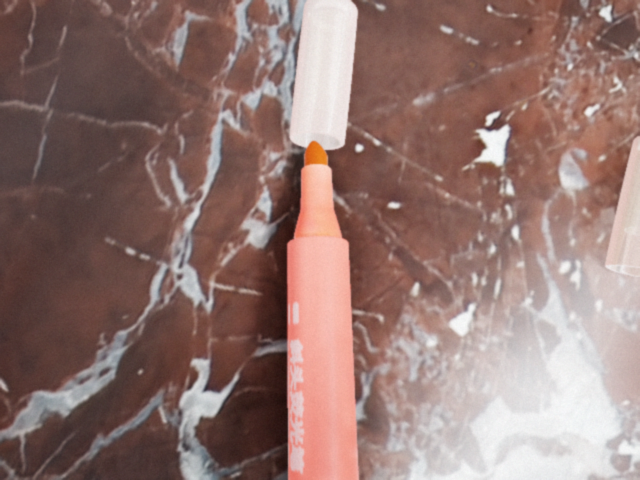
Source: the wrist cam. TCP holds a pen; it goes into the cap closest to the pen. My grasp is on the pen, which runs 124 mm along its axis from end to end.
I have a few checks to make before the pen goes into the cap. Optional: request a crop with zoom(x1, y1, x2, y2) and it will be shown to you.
zoom(260, 110, 400, 250)
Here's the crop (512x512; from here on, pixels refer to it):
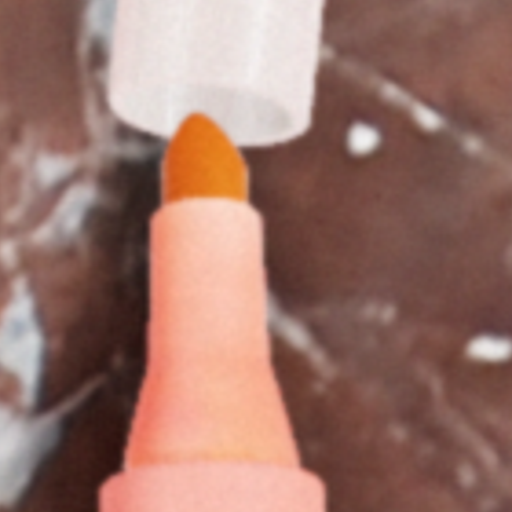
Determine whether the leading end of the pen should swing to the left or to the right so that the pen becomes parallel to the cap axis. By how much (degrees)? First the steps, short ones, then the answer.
Leading end at [203, 127]
20 mm back along its center line: [209, 397]
If it were straight, that would be at [173, 406]
The difference has a component of 34.3 px to the right
At about 14.61 px/mm, that's 34.3 / 14.61 = 2.3 mm
Its tail end leans asin(2.3 / 20) = 7° that way, so its leading end points to the left
Final answer: Right, 7 degrees
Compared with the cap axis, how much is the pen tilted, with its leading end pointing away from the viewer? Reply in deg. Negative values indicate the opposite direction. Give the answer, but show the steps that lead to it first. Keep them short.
If it were straight, the pen would be seen about 72° from end-on
It's seen about 63° from end-on
Its tail end leans 72 - 63 = 9° toward the viewer, so its leading end points away from the viewer
Final answer: 9
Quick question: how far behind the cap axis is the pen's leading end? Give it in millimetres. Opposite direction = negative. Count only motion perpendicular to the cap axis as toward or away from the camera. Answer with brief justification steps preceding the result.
Leading end at [203, 127], cap at [208, 114]
Gap along the axis ≈ 0.9 mm
Pushed straight in, it lands at [204, 114]
Its miss has a component of 1.1 px away from the viewer
Scale that way ≈ 4.62 px/mm
Offset = 1.1 / 4.62 = 0.2 mm
Final answer: 0.2
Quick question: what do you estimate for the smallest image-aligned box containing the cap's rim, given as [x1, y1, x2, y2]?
[129, 85, 287, 140]
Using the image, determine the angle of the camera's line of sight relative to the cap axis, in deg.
71 degrees
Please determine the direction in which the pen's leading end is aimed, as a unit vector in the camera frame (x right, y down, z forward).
[-0.02, -0.97, 0.25]
